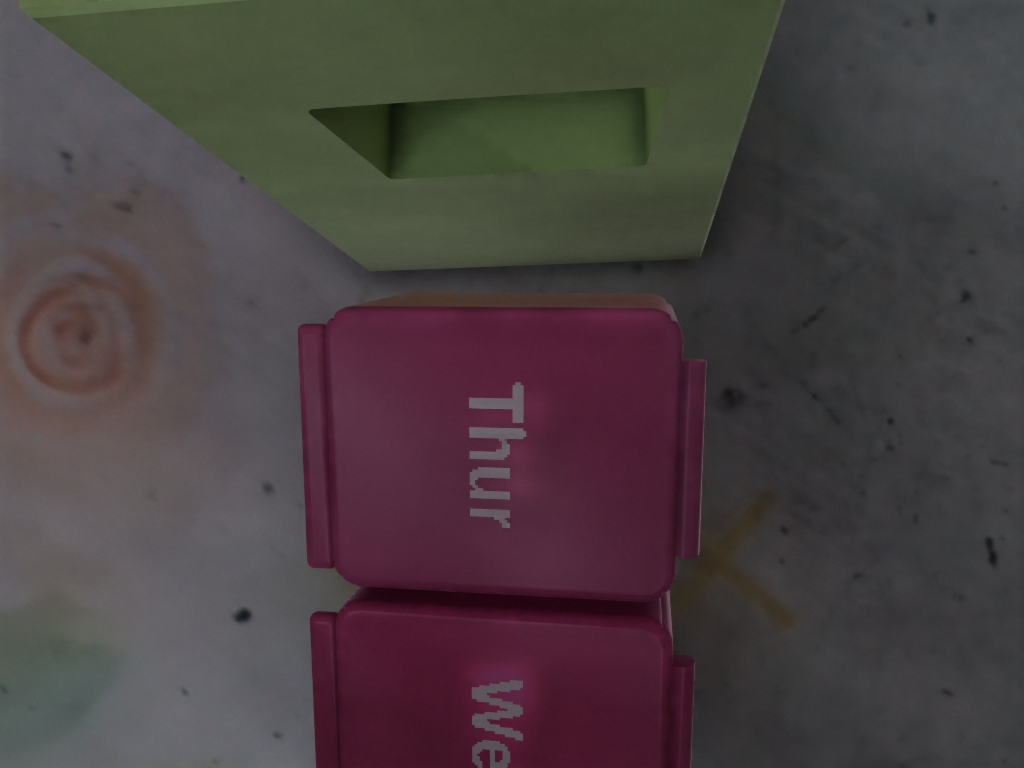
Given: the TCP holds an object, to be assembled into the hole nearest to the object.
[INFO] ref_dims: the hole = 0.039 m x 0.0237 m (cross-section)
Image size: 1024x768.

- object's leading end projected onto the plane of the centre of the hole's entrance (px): (513, 96)
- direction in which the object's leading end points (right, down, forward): [0.00, -0.99, -0.16]
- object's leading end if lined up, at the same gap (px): (500, 318)
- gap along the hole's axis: 22 mm
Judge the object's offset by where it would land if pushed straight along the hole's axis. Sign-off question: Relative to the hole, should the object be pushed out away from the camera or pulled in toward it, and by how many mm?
Out away from the camera, 12 mm
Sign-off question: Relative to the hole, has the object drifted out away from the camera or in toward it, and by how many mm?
In toward the camera, 12 mm
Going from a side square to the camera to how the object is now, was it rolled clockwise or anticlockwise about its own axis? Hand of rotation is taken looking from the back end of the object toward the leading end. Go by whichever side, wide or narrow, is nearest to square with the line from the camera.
anticlockwise
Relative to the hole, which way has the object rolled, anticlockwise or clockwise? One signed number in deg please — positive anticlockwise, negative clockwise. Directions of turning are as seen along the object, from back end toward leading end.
0.7
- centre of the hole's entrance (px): (499, 139)
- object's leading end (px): (514, 298)
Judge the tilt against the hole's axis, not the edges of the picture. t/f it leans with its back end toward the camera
false
